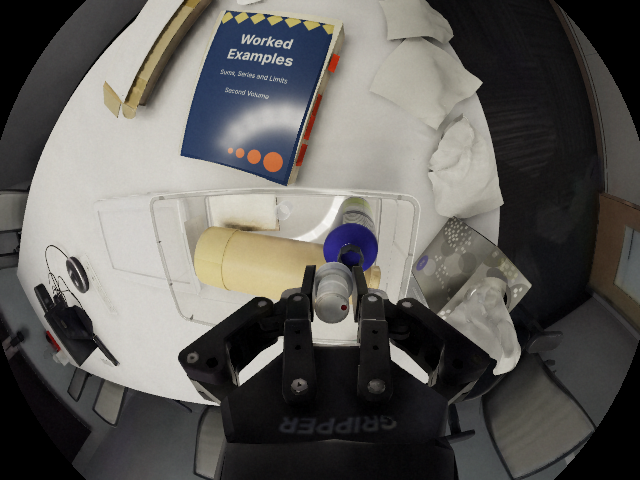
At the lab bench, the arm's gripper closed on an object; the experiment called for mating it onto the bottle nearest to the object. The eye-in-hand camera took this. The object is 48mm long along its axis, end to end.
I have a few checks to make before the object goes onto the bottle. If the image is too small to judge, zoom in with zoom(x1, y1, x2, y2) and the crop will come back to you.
zoom(270, 220, 390, 340)
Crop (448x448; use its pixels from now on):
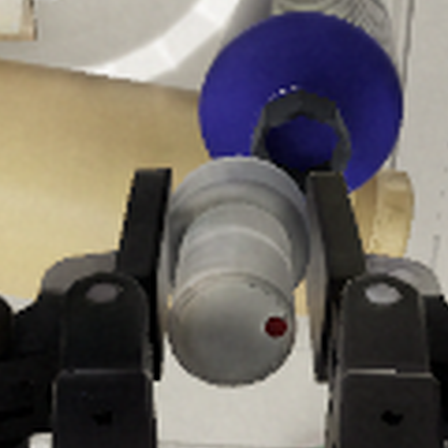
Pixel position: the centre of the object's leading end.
[237, 224]
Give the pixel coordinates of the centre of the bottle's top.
[301, 156]
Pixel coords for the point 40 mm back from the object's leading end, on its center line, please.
[242, 310]
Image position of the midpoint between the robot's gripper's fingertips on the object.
[237, 213]
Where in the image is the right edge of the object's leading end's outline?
[308, 223]
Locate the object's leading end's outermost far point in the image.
[237, 290]
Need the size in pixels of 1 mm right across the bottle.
4.4
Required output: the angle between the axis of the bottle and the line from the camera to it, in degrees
27 degrees
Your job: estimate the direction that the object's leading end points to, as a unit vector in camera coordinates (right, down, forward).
[0.04, -0.16, 0.99]
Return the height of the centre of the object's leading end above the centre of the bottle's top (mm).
29.5 mm
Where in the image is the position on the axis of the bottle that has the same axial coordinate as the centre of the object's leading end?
[305, 224]
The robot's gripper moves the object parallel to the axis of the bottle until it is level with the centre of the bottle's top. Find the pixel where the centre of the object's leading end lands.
[242, 156]
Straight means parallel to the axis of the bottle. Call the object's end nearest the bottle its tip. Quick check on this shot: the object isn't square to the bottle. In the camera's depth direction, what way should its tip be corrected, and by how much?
Toward the camera, 12°
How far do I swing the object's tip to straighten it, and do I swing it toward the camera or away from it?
12°, toward the camera
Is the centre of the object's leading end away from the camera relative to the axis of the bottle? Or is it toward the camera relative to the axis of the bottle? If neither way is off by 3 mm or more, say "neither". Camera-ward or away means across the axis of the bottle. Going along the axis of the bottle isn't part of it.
neither
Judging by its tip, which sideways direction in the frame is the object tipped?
Left
